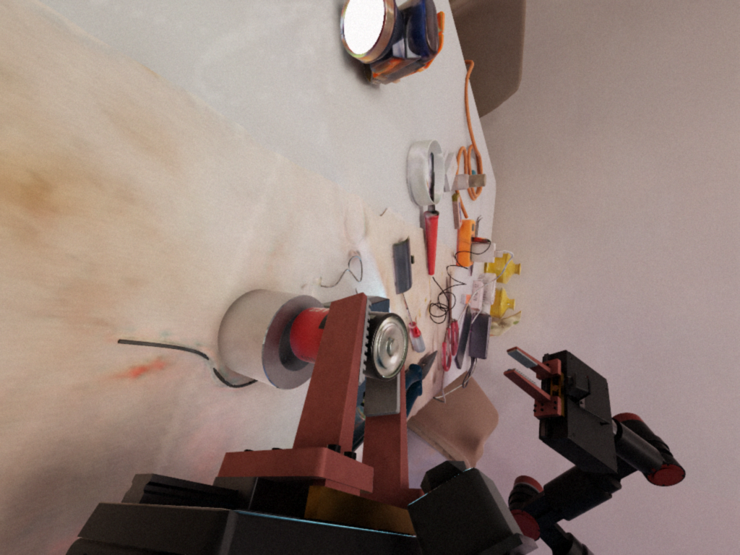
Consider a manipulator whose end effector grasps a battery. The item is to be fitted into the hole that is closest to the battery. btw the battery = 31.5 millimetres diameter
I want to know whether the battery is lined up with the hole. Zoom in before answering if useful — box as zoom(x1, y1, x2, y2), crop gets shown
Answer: zoom(240, 250, 440, 450)
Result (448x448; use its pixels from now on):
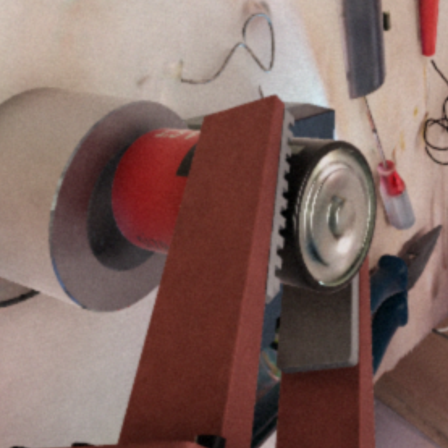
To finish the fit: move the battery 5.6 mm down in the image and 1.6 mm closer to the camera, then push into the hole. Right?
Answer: Not yet. Swing the battery's back end 2 degrees down in the image and 10 degrees farther from the camera, pivoting on its leading end. Then make that move, and push it straight in.
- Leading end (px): (159, 187)
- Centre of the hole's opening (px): (136, 204)
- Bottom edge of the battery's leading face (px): (144, 248)
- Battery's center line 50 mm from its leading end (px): (311, 211)
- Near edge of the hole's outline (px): (90, 194)
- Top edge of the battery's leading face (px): (174, 130)
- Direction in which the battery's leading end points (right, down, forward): [-0.79, 0.02, 0.62]
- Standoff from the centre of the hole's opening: 4.7 mm
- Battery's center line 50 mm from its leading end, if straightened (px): (327, 226)
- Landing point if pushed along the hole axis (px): (146, 184)
